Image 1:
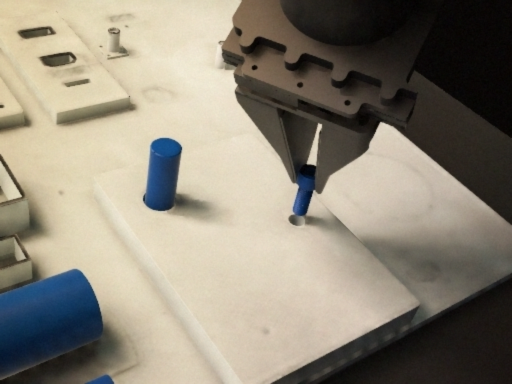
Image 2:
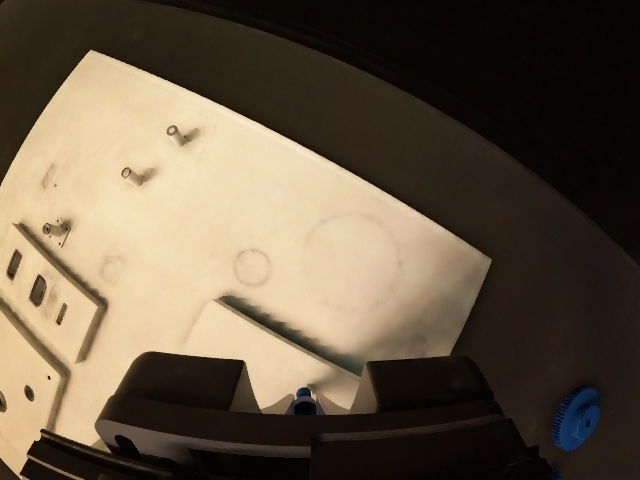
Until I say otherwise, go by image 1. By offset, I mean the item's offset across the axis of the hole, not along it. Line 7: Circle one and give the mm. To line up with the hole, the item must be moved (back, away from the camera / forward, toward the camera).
Forward, toward the camera, 2.1 mm

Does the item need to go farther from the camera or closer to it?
Closer to the camera, by 2.1 mm.

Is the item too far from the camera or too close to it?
Too far from the camera, by 2.1 mm.
